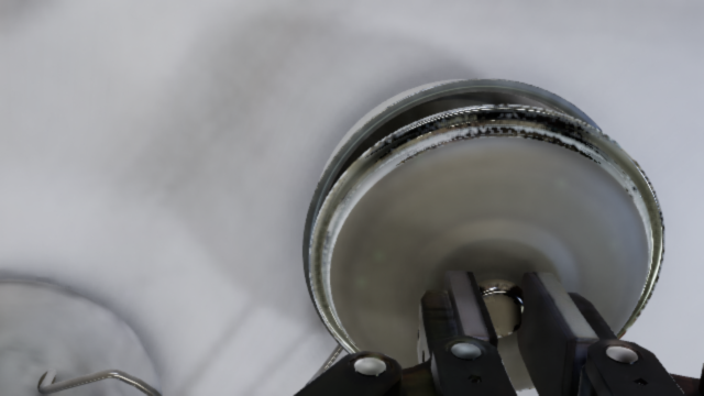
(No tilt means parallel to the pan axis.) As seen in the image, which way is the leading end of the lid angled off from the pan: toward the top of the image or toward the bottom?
top

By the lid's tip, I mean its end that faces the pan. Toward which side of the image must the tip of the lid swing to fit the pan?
Left

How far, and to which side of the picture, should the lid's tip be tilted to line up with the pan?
7.3° to the left

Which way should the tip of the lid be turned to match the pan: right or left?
Left
